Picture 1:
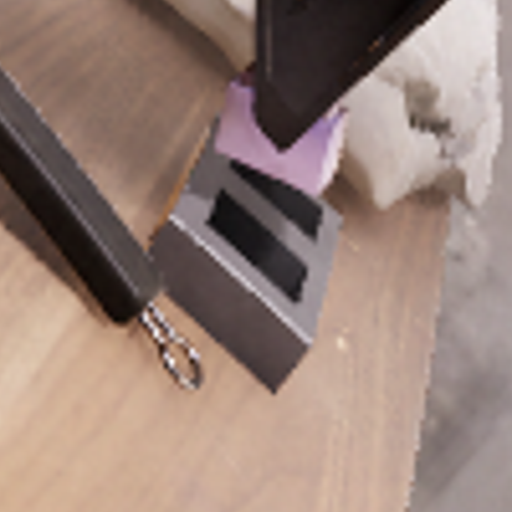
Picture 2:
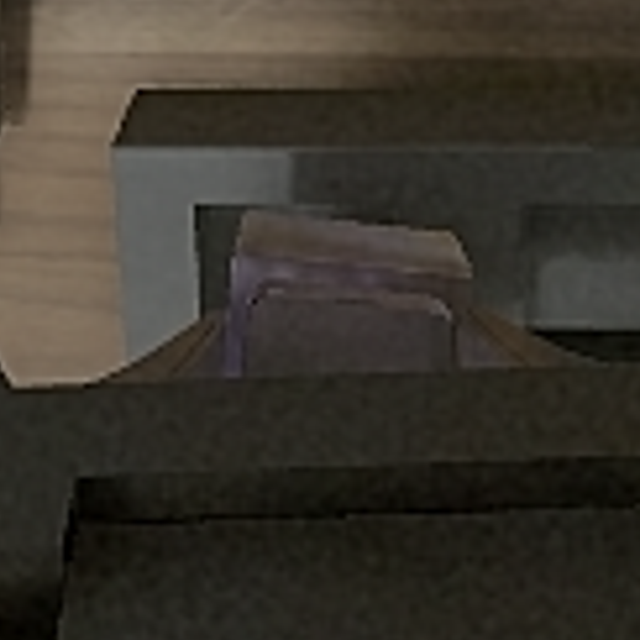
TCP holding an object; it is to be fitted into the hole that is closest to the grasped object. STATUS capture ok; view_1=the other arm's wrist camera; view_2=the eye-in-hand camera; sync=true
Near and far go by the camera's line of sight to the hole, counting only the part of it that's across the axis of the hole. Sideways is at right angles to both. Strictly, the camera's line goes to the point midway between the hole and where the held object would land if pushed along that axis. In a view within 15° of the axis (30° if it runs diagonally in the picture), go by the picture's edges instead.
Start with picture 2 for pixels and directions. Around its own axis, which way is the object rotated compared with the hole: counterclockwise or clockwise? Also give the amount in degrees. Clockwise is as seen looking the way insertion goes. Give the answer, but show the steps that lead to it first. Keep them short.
Across its leading end, its midline runs from x=232, y=327 to x=448, y=351
Matched to the hole, that would run from x=232, y=341 to x=448, y=336
So it's rolled about 7° clockwise
=> clockwise, 7°
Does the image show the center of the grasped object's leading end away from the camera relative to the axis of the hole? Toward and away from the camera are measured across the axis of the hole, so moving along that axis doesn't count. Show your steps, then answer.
Picture 2: leading end at x=340, y=339, hole at x=297, y=297
Picture 1: leading end at x=275, y=162, hole at x=259, y=245
Let g be the gap along the axis, d the offset away from picture 2's camera, and s the offset to the right in picture 2
s ≈ 7.1 mm
In picture 2 it looks 4.6 mm out along the axis: 0.62 g + 0.79 d - 0.02 s = 4.6
In picture 1 it looks 20.9 mm out along the axis: 0.95 g + 0.32 s = 20.9
Solving: g = 19.6 mm, d = -9.4 mm
=> no
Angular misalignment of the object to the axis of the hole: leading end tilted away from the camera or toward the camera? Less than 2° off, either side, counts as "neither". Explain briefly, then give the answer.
If it were straight, the object would be seen about 40° from end-on
It's seen about 20° from end-on
Its back end leans 40 - 20 = 20° toward the camera, so its leading end points away from the camera
=> away
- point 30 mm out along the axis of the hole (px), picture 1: x=316, y=162
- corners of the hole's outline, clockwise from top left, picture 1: x=220, y=187, x=309, y=266, x=297, y=307, x=205, y=223
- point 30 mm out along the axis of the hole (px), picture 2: x=283, y=453
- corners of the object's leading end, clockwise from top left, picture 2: x=244, y=209, x=455, y=232, x=441, y=475, x=220, y=449
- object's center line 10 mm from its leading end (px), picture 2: x=341, y=369
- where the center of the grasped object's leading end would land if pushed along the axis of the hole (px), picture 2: x=343, y=249
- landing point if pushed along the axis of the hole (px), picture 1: x=238, y=215
